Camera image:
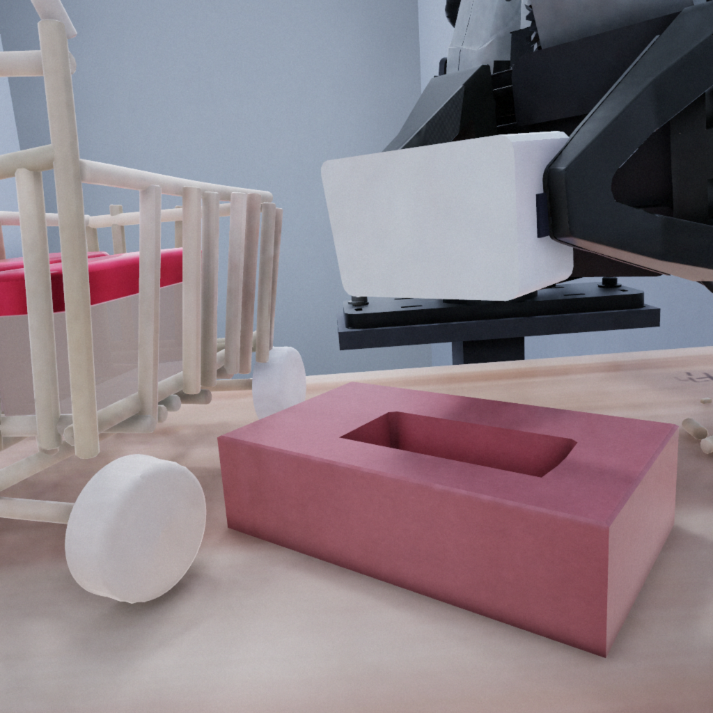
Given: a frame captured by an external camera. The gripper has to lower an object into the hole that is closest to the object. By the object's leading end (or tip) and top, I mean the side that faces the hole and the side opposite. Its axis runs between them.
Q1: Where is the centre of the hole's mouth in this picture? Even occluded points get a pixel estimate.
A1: [456, 439]
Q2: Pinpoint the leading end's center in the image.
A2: [450, 290]
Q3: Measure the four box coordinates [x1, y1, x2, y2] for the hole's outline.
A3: [338, 410, 583, 478]
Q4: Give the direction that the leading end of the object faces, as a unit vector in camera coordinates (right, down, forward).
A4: [0.11, 0.96, 0.26]
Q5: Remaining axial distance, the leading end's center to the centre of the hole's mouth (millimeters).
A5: 35.6 mm
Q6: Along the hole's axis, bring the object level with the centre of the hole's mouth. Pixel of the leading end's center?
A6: [455, 438]
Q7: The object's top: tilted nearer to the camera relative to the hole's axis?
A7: yes
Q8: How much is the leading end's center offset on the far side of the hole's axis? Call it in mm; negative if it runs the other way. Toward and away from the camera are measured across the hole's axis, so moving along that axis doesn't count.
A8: 0.2
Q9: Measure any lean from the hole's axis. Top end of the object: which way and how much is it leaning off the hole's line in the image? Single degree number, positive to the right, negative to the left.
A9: -2°
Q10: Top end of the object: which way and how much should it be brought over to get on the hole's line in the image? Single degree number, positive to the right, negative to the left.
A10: 2°
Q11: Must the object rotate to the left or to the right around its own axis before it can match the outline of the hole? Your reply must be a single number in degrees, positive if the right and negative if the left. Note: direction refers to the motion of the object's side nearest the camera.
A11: 9
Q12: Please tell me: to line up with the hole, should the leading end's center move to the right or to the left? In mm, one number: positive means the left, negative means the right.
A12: -0.1
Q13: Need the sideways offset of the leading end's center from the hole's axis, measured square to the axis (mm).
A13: 0.3 mm
